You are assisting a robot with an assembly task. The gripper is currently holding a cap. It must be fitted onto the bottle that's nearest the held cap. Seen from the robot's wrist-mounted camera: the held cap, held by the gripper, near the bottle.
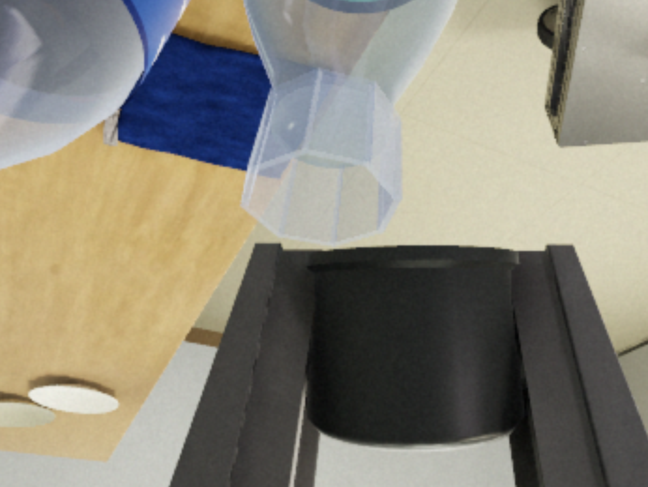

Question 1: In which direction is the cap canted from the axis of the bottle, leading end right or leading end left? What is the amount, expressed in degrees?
Left, 2 deg
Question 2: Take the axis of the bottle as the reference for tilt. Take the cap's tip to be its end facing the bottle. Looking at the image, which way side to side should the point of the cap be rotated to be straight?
Right
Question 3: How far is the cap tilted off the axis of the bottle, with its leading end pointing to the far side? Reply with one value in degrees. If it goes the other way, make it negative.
-25
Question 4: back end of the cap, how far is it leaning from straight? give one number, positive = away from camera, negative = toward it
+25°
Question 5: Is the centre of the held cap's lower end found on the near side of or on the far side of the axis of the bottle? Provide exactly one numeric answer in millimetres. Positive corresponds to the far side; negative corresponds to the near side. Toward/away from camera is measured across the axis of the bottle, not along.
2
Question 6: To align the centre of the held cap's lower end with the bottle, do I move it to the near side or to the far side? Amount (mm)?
Near side, 2 mm
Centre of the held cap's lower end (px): (411, 255)
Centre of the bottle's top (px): (319, 203)
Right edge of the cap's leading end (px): (513, 255)
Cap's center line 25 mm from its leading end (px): (415, 417)
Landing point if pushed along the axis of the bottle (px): (409, 211)
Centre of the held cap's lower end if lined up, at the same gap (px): (313, 248)
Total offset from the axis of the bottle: 18 mm
